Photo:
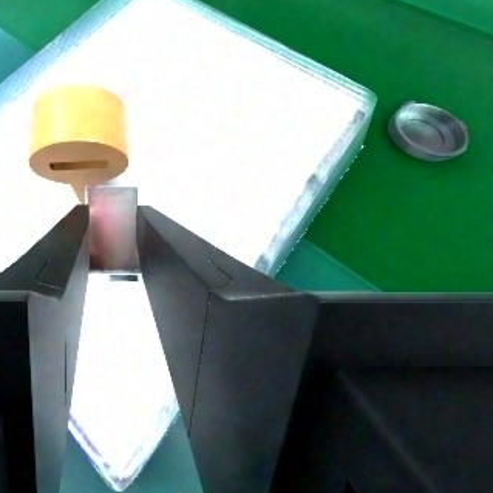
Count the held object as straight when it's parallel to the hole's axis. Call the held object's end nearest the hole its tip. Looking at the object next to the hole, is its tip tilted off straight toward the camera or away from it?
Its tip is tilted off toward the camera.

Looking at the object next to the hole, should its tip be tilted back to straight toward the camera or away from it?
Its tip should be tilted back away from the camera.

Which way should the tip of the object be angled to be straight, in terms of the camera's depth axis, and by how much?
Away from the camera, 5°

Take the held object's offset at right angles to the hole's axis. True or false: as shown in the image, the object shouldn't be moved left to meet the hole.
False

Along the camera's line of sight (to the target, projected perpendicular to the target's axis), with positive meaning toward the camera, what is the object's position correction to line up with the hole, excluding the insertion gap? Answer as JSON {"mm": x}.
{"mm": 2.9}

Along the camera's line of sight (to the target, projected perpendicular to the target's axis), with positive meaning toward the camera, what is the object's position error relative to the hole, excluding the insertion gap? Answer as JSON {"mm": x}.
{"mm": -2.9}
